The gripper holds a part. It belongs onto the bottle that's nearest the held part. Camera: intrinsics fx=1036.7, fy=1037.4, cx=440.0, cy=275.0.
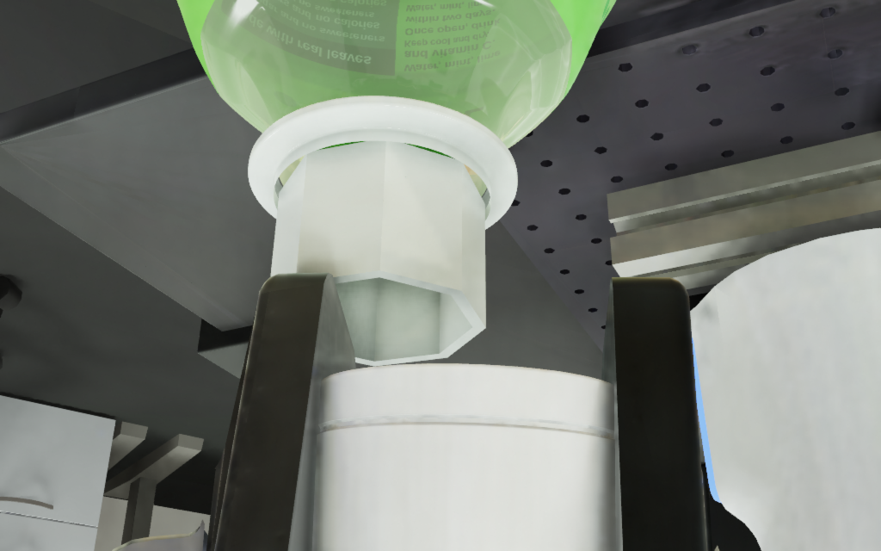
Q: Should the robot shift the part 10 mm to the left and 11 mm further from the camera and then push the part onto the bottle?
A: Not yet. Swing the part's back end 12.6 degrees nearer to the camera, pivoting on its leading end. Then make that move, and push it straight on.

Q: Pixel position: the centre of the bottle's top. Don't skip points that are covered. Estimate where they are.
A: (376, 323)

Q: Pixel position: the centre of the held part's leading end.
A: (470, 388)

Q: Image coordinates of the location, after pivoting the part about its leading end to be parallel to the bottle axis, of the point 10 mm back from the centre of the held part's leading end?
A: (470, 487)

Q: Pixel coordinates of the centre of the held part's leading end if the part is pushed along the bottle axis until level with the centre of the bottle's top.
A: (469, 280)
